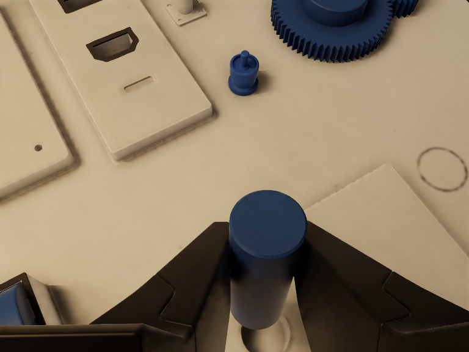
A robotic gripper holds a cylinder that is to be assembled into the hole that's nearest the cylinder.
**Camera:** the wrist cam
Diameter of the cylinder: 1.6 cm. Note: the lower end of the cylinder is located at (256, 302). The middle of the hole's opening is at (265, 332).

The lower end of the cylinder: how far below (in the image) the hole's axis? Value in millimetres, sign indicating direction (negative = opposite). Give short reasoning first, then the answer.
Lower end at (256, 302), hole at (265, 332)
Gap along the axis ≈ 28.1 mm
Pushed straight in, it lands at (251, 317)
Its miss has a component of 15.2 px toward the top of the picture
Scale that way ≈ 2.99 px/mm
Offset = 15.2 / 2.99 = 5.1 mm
=> -5.1
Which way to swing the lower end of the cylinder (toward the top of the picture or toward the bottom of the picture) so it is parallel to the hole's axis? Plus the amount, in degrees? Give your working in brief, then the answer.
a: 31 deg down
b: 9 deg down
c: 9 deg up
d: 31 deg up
Lower end at (256, 302)
30 mm back along its center line: (262, 260)
If it were straight, that would be at (264, 279)
The difference has a component of 19.2 px toward the top of the picture
At about 4.19 px/mm, that's 19.2 / 4.19 = 4.6 mm
Its upper end leans asin(4.6 / 30) = 9° that way, so its lower end points toward the bottom of the picture
=> c
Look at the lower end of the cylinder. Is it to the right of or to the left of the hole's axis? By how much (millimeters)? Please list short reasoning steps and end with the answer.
Lower end at (256, 302), hole at (265, 332)
Gap along the axis ≈ 28.1 mm
Pushed straight in, it lands at (251, 317)
Its miss has a component of 14.1 px left
Scale that way ≈ 2.85 px/mm
Offset = 14.1 / 2.85 = 4.9 mm
=> 4.9 mm left
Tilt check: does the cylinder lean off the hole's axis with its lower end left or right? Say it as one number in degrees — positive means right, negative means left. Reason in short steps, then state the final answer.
Lower end at (256, 302)
30 mm back along its center line: (262, 260)
If it were straight, that would be at (264, 279)
The difference has a component of 1.3 px left
At about 4.22 px/mm, that's 1.3 / 4.22 = 0.3 mm
Its upper end leans asin(0.3 / 30) = 1° that way, so its lower end points right
=> +1
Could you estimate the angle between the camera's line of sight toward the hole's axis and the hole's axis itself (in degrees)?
8
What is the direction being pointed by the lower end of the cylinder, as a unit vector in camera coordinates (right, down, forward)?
[-0.01, 0.57, 0.82]
